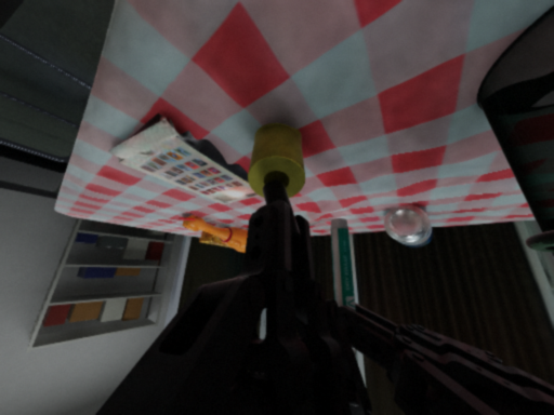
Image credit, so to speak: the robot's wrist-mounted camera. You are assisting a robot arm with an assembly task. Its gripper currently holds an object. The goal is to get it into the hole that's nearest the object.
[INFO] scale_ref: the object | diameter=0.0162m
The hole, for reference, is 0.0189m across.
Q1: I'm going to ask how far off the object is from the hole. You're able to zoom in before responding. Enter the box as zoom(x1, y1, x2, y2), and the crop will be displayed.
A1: zoom(210, 140, 320, 250)
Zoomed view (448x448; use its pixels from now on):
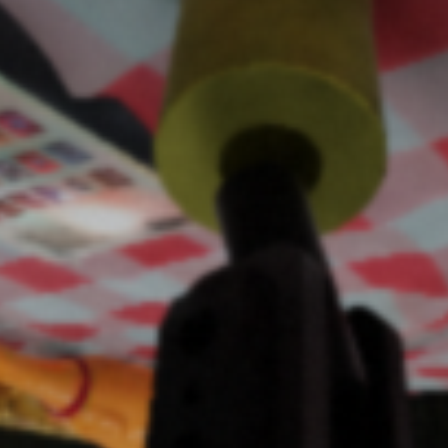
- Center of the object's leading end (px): (259, 197)
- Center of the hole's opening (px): (270, 166)
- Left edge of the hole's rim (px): (217, 164)
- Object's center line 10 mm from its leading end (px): (270, 237)
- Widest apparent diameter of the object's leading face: 92 px
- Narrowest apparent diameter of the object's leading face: 69 px
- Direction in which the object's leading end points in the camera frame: [-0.21, -0.72, 0.66]
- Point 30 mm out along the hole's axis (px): (265, 299)
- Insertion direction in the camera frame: [0.02, -0.77, 0.64]
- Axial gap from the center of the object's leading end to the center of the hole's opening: 7.1 mm
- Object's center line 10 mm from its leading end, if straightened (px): (257, 240)
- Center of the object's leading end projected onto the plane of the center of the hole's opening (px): (260, 170)
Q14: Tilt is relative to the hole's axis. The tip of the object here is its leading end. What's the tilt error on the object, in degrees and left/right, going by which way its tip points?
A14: 13° left
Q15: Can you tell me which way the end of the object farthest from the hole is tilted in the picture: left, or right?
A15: Right
